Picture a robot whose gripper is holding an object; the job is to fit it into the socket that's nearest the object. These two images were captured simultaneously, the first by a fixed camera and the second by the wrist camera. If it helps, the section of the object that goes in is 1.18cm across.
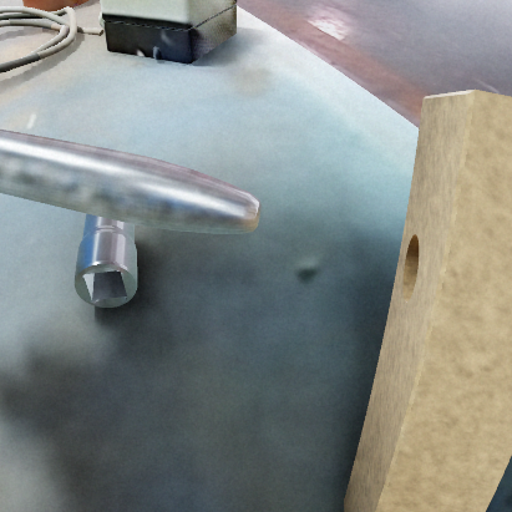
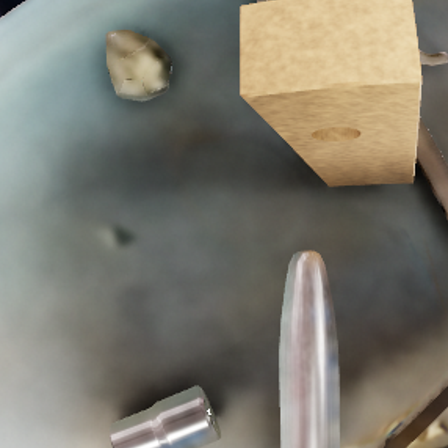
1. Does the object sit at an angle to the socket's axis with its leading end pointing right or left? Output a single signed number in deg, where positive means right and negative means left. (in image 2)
0
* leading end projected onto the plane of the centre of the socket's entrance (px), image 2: [303, 132]
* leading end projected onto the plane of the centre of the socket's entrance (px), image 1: [408, 235]
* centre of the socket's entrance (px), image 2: [336, 134]
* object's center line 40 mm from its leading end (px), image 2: [308, 415]
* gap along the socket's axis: 30 mm
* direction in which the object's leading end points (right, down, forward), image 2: [-0.01, -1.00, 0.04]
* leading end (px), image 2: [306, 251]

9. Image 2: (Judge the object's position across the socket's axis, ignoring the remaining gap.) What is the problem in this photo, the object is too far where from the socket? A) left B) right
A
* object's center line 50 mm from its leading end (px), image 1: [42, 169]
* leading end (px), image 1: [259, 216]
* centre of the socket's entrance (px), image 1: [410, 268]
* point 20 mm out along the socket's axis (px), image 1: [305, 254]

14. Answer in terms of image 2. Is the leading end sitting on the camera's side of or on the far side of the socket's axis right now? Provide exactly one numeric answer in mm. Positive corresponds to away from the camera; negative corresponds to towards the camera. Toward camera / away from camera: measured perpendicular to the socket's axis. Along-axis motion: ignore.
-3

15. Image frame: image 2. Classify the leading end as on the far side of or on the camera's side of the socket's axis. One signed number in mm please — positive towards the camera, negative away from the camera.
3
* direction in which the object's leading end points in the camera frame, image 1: [0.97, 0.22, -0.04]

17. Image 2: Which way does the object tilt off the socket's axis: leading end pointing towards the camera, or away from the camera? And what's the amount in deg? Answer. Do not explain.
away, 6°

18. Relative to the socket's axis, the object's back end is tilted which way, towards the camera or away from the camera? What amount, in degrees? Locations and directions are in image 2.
towards, 6°

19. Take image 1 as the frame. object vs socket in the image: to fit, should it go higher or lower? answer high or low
low

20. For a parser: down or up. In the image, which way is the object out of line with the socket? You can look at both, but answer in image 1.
up
